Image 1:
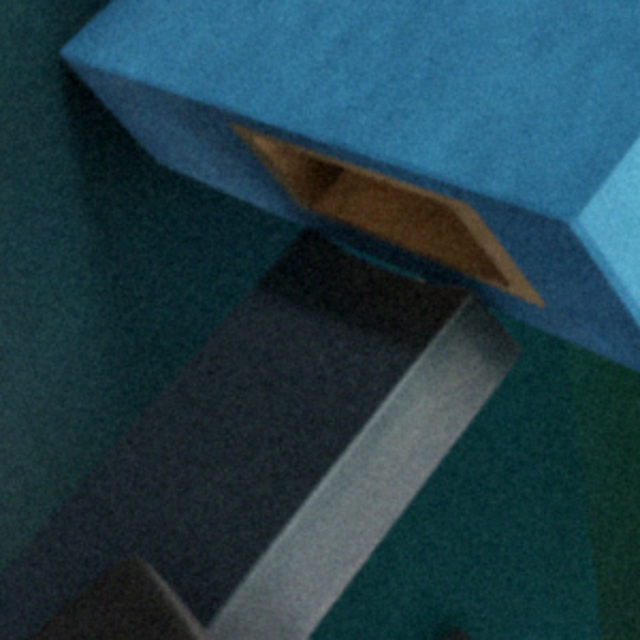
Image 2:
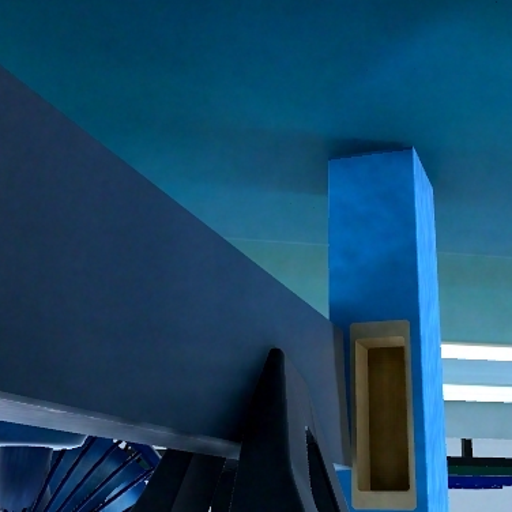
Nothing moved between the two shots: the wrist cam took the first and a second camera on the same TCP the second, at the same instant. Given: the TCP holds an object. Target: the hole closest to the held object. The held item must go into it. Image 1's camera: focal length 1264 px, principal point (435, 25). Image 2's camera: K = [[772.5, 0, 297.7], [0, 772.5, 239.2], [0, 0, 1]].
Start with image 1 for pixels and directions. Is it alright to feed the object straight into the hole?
Not yet. Turn the object 4° clockwise, as seen from its tail end. Move the object 8.2 mm to the left and 10.3 mm nearer to the camera. Then push it straight in.
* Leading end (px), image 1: (407, 282)
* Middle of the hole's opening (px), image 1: (371, 205)
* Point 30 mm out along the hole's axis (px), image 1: (169, 441)
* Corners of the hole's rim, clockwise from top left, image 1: (250, 135), (449, 204), (513, 288), (310, 206)
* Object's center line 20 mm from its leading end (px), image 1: (287, 428)
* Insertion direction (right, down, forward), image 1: [0.61, -0.69, 0.39]
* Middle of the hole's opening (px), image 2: (381, 411)
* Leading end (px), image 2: (328, 399)
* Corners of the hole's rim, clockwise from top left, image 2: (355, 339), (404, 336), (409, 491), (357, 491)
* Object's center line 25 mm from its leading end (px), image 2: (294, 383)
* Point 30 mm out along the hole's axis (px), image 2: (347, 396)
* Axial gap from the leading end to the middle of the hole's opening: 1.1 mm
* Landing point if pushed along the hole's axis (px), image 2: (329, 399)
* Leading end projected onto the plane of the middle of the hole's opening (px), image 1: (414, 274)
